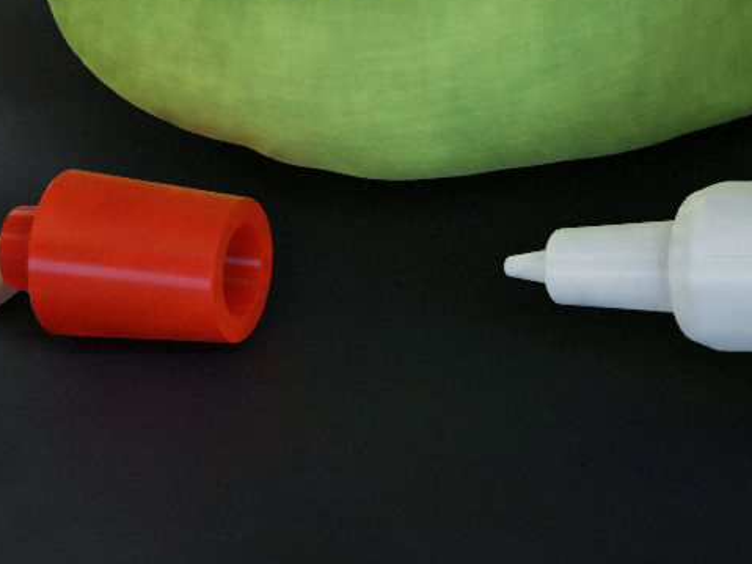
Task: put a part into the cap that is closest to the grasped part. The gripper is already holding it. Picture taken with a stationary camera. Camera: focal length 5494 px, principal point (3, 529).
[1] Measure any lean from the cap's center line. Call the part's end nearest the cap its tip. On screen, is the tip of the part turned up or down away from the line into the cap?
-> down
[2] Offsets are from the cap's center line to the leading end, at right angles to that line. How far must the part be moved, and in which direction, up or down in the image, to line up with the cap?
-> 3 mm down
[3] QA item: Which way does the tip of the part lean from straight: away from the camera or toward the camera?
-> The tip leans 4.3° away from the camera.
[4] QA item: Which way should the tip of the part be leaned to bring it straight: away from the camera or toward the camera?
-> The tip should be leaned 4.3° toward the camera.
